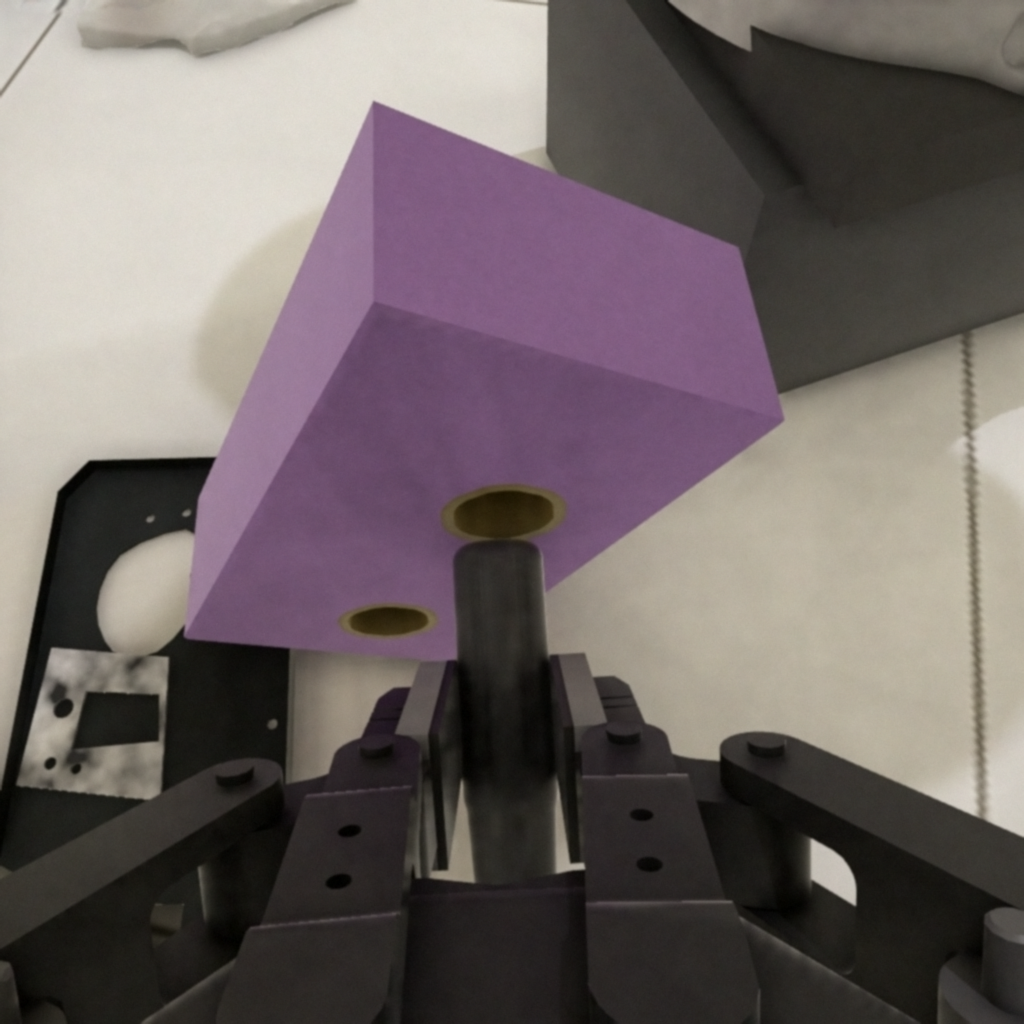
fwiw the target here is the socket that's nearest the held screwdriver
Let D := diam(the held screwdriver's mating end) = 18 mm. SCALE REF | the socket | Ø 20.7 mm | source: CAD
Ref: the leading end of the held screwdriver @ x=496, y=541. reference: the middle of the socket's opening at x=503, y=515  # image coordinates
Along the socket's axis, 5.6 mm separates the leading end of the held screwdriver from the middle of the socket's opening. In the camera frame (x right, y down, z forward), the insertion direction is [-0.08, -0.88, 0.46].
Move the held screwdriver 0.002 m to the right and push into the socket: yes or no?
No. Swing the held screwdriver's tail end 18.6° toward the viewer, pivoting on its leading end. Then make that move, and guide it straight in.

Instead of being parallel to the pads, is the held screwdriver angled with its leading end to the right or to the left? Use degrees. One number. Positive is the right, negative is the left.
-0.3
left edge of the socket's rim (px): x=452, y=519
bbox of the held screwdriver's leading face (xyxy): [455, 536, 537, 547]
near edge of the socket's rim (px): x=502, y=490
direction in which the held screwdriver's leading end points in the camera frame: [-0.06, -0.99, 0.15]
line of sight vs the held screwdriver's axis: 83.2°
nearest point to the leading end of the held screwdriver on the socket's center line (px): x=505, y=540
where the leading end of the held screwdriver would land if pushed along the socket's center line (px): x=494, y=516
